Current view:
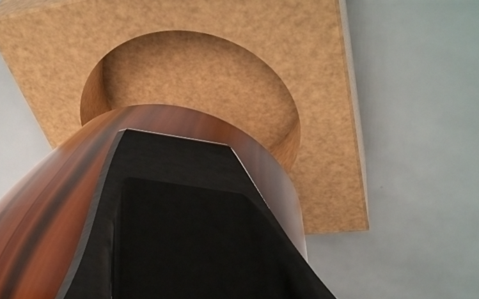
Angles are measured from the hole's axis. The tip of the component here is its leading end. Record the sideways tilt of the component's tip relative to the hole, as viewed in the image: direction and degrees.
Right, 5°

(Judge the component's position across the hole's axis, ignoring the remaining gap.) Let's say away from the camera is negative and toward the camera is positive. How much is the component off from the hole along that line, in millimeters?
+15.6 mm

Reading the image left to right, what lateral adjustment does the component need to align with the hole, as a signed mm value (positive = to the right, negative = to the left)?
-3.1 mm

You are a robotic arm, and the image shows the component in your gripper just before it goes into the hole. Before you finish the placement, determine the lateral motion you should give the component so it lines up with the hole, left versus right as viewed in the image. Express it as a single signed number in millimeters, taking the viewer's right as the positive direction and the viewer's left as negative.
-3.1 mm

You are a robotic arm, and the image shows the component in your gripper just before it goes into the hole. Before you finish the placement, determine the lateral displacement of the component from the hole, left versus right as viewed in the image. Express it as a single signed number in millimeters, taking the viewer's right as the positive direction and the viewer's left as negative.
+3.1 mm
